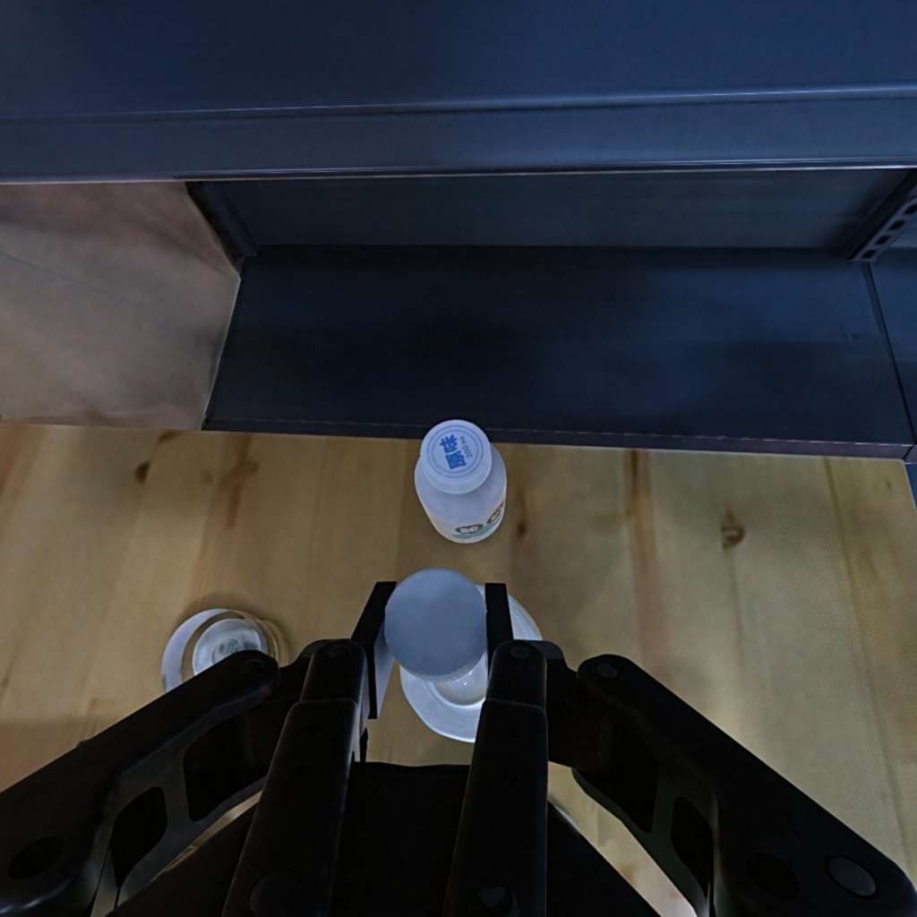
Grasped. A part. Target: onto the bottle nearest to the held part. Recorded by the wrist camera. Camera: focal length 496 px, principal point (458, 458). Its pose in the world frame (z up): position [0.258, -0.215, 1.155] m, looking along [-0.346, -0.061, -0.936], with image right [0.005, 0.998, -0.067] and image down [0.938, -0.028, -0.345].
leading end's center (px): (439, 628)
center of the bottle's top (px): (462, 666)
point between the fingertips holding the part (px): (441, 610)
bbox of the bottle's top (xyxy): [425, 626, 500, 708]
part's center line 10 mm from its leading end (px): (436, 621)
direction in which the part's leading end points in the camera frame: [0.06, 0.49, 0.87]
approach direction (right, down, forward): [0.07, 0.34, 0.94]
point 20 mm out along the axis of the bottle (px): (458, 669)
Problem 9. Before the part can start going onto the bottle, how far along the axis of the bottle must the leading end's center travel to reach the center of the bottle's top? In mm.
Hard to tell from nearly end-on: roughly 15 to 33 mm. A side view would settle it.
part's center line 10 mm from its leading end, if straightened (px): (436, 627)
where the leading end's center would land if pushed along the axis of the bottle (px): (445, 629)
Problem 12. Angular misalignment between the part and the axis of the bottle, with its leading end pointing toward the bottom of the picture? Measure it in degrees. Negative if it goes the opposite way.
9
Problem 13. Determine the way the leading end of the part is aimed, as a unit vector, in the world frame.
[0.16, -0.01, -0.99]
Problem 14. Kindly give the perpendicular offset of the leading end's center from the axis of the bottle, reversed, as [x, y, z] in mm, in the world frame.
[11.3, 5.8, 0.0]
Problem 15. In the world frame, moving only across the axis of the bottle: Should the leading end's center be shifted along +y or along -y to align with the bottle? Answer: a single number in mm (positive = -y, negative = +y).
-6
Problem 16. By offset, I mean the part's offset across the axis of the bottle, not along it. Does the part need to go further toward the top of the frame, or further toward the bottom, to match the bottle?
Further toward the bottom
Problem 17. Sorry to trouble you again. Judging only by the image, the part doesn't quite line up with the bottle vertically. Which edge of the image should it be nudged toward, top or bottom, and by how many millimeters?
Bottom, 11 mm
